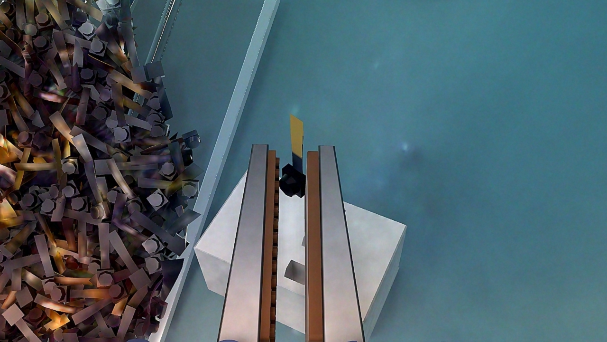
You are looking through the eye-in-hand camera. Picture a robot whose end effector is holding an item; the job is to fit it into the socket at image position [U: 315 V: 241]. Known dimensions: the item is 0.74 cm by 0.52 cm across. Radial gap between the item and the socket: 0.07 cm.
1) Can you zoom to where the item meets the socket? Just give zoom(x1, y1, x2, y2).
zoom(210, 120, 400, 310)
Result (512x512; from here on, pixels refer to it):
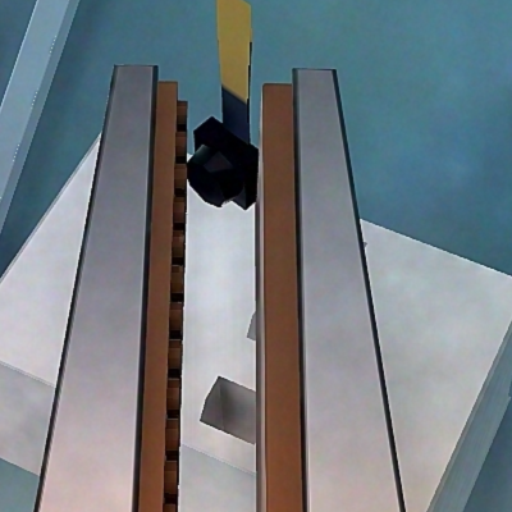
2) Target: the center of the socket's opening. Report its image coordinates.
(284, 327)
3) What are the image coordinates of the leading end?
(221, 191)
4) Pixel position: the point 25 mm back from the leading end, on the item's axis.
(216, 31)
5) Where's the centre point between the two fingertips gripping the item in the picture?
(223, 155)
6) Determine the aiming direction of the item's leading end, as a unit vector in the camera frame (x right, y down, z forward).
[0.01, 0.64, 0.77]
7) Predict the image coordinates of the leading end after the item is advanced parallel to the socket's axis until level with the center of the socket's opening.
(232, 343)
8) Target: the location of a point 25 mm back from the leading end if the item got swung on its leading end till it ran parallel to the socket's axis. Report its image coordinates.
(210, 38)
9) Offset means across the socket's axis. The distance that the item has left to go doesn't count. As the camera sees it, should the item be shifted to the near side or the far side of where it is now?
the far side
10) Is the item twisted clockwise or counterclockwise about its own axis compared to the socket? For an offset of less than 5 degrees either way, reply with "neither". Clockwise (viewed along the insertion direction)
clockwise
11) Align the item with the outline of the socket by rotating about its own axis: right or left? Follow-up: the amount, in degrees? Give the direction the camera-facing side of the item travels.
right, 17 degrees
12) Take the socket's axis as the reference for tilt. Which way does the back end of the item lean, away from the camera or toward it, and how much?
Away from the camera, 2 degrees.
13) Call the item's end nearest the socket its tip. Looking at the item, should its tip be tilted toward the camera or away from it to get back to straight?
away
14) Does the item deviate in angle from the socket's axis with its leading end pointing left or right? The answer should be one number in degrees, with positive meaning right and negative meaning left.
-1
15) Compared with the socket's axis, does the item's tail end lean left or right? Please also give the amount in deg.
right, 1 degree
